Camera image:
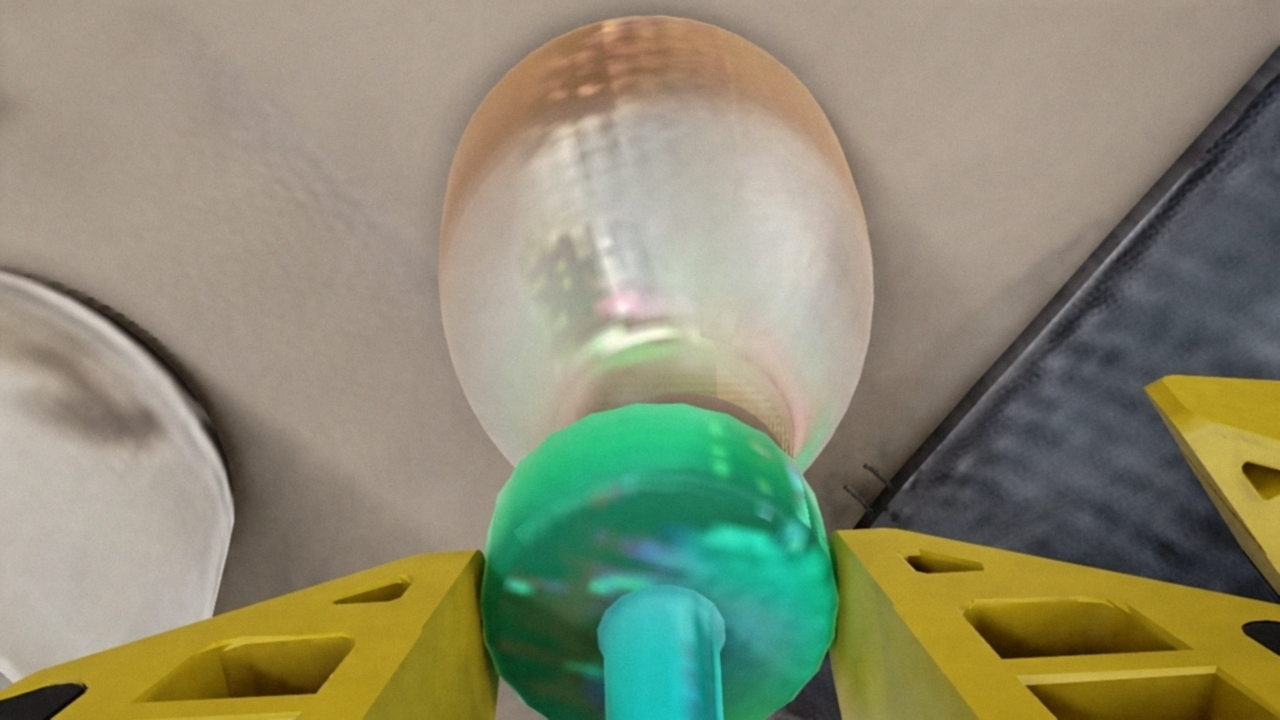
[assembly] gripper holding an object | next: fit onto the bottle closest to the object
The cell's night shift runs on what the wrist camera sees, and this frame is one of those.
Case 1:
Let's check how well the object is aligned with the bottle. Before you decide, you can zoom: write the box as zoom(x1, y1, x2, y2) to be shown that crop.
zoom(380, 160, 940, 720)
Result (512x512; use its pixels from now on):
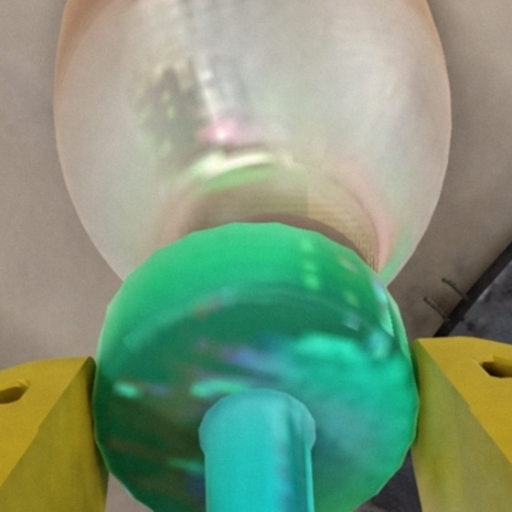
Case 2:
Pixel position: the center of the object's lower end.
(251, 350)
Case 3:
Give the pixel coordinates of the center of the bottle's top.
(273, 301)
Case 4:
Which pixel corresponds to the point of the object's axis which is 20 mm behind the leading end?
(260, 489)
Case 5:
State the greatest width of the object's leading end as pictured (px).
304 px
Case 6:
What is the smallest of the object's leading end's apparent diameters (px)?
246 px
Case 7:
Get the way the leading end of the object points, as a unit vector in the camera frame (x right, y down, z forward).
[-0.03, -0.46, 0.89]
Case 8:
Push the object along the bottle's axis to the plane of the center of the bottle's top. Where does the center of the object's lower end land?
(246, 284)
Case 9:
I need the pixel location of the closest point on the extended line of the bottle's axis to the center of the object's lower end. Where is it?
(280, 368)
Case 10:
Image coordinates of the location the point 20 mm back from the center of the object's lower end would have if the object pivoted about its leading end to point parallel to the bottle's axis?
(262, 491)
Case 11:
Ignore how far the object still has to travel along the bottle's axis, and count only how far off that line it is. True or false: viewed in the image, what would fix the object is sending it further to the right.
True
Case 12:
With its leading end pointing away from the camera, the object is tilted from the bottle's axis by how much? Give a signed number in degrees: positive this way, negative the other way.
0.7
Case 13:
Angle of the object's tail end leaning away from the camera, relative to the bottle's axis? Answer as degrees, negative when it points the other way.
-0.7
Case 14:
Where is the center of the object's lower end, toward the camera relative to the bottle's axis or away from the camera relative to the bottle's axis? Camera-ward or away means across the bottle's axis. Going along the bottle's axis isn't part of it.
toward
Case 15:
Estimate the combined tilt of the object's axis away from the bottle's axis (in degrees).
0.7°
